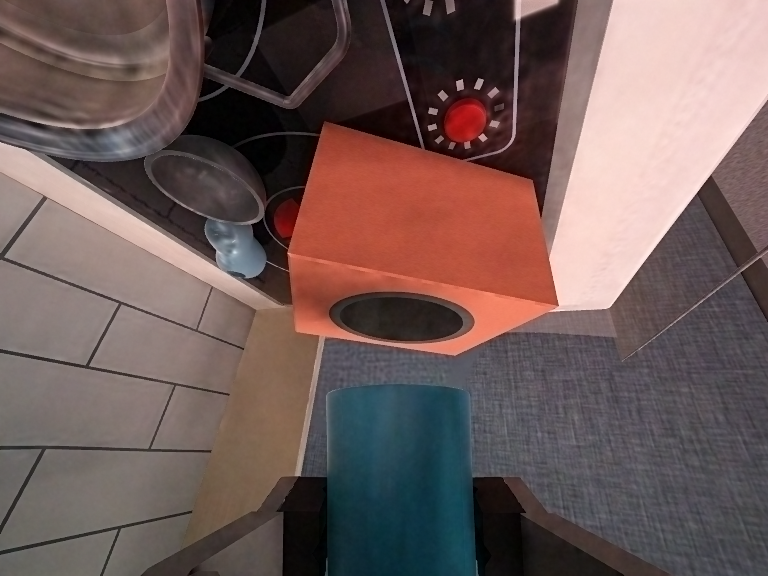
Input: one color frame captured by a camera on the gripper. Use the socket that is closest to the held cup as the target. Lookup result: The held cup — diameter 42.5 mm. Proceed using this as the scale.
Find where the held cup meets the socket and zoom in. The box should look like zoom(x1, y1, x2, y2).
zoom(210, 156, 630, 576)
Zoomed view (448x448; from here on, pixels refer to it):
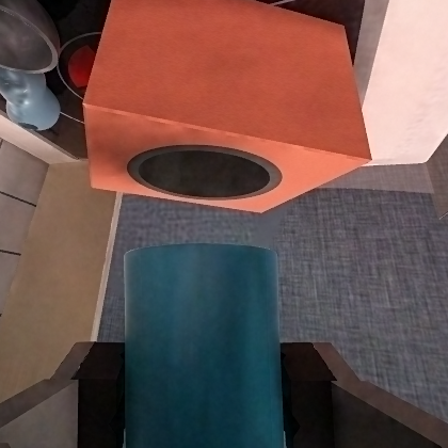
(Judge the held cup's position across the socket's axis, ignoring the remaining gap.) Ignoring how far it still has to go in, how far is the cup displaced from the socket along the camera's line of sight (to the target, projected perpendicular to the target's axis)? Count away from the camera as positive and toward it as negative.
-5.7 mm
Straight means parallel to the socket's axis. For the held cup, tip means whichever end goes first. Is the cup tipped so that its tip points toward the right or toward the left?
Its tip points toward the left.
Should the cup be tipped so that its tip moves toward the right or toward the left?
Its tip should move toward the right.
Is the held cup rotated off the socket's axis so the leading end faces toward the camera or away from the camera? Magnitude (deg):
1° away
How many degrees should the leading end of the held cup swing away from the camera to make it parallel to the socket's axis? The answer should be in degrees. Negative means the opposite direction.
-1
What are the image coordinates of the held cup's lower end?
[199, 255]
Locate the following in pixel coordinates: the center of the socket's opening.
[202, 178]
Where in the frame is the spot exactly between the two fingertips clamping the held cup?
[202, 367]
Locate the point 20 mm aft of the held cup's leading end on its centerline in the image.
[201, 339]
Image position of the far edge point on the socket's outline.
[201, 197]
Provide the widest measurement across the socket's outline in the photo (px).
132
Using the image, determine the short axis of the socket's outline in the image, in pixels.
46
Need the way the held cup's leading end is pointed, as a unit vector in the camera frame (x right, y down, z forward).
[0.00, -0.88, 0.47]
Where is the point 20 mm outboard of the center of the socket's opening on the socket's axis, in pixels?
[199, 239]
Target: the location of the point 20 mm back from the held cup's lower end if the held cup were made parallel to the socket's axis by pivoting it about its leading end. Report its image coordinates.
[195, 338]
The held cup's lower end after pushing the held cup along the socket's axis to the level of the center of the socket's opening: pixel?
[204, 172]
